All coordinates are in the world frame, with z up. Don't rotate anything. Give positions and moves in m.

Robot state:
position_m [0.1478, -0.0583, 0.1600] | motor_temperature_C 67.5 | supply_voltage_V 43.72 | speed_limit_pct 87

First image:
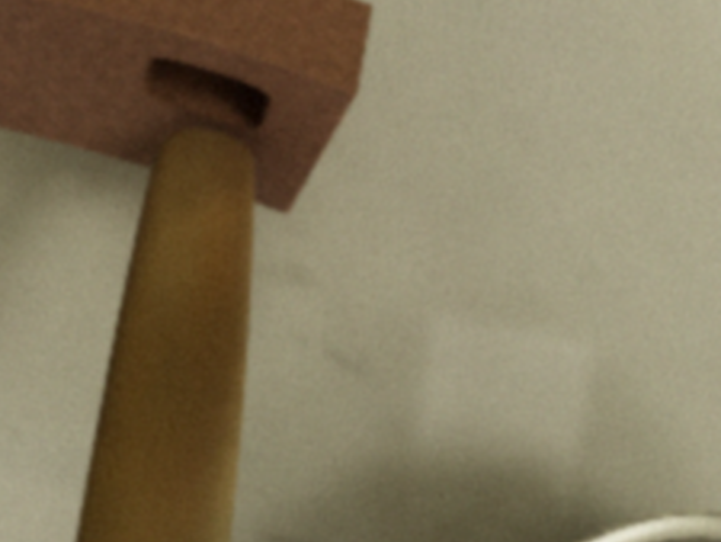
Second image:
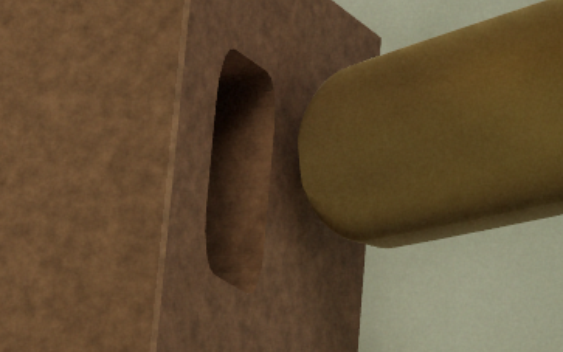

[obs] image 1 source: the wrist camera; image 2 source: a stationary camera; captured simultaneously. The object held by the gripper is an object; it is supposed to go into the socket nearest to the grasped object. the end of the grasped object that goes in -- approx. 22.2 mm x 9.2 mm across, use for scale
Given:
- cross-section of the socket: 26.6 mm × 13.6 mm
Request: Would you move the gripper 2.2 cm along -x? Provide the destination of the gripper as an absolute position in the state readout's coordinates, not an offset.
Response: [0.1258, -0.0583, 0.1600]
